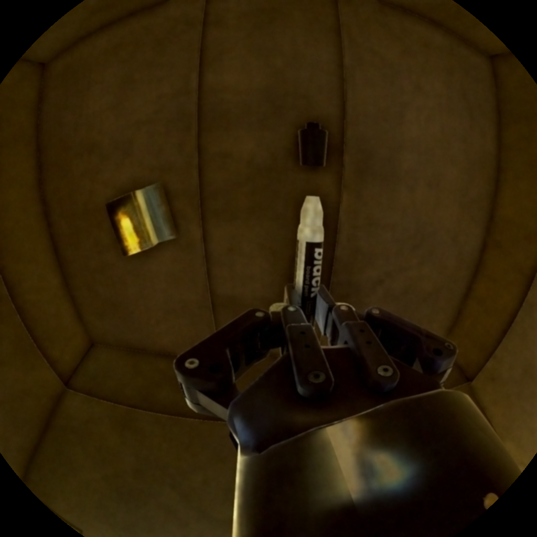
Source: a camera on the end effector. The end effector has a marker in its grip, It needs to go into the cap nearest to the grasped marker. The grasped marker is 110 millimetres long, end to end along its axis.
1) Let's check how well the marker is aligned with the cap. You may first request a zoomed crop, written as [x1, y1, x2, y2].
[250, 140, 370, 260]
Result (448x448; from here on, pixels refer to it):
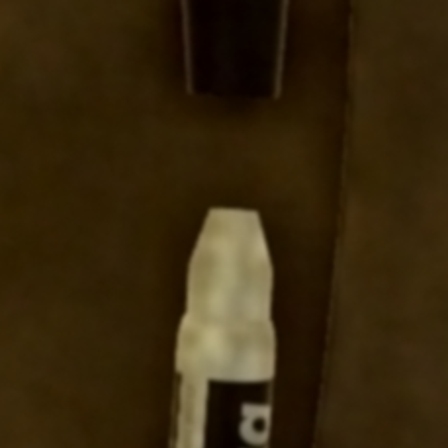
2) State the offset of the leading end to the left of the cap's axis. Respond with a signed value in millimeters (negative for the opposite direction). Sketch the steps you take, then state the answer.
Leading end at [233, 210], cap at [233, 94]
Gap along the axis ≈ 20.2 mm
Pushed straight in, it lands at [237, 94]
Its miss has a component of 3.8 px to the right
Scale that way ≈ 5.91 px/mm
Offset = 3.8 / 5.91 = 0.6 mm
So: -0.6
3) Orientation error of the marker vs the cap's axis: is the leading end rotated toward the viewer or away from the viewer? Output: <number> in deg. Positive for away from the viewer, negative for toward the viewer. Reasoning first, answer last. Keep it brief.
If it were straight, the marker would be seen about 97° from end-on
It's seen about 88° from end-on
Its rear end leans 97 - 88 = 9° toward the viewer, so its leading end points away from the viewer
So: 9
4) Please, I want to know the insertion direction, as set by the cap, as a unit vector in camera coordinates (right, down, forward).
[-0.01, -0.90, -0.44]
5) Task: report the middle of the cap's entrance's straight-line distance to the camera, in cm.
14.8 cm
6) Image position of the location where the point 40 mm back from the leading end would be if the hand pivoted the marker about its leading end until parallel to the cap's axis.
[221, 424]
